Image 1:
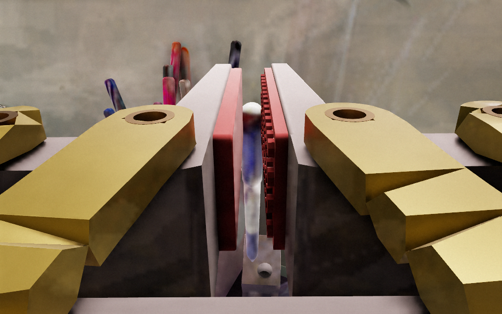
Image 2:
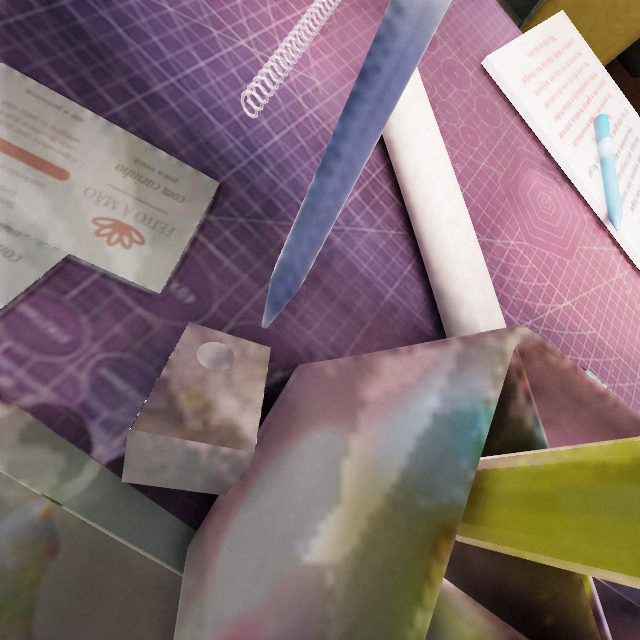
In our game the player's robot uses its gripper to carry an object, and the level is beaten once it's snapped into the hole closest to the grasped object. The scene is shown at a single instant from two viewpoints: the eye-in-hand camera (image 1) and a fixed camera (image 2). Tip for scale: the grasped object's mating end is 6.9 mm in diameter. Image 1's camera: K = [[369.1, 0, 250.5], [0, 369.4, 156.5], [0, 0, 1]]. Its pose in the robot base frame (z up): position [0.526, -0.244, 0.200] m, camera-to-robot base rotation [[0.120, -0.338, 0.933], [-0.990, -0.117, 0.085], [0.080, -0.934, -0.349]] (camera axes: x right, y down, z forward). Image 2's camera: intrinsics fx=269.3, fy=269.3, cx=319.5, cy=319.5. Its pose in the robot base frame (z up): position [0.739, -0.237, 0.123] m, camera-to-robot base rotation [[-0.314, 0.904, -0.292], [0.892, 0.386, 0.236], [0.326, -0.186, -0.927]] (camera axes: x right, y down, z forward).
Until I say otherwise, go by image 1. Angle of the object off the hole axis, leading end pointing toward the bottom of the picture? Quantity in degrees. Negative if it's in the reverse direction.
1
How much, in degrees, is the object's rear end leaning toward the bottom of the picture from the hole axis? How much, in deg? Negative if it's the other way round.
-1
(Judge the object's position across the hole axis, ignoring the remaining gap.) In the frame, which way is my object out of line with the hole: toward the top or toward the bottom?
top
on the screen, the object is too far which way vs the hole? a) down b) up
b
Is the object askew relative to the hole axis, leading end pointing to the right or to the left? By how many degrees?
0°
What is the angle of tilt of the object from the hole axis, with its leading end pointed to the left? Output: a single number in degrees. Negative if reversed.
0
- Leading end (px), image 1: (252, 260)
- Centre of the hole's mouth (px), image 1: (264, 270)
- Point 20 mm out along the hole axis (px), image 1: (265, 262)
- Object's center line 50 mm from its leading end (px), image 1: (252, 232)
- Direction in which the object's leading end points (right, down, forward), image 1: [0.00, 0.54, 0.84]
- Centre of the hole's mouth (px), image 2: (216, 355)
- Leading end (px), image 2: (264, 326)
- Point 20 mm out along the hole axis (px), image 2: (236, 303)
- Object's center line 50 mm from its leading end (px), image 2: (373, 99)
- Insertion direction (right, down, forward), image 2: [-0.45, 0.71, 0.55]
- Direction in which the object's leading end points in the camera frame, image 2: [-0.44, 0.70, 0.56]
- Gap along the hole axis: 17.1 mm
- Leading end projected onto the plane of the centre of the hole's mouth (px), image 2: (244, 367)
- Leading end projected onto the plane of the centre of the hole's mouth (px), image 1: (252, 267)
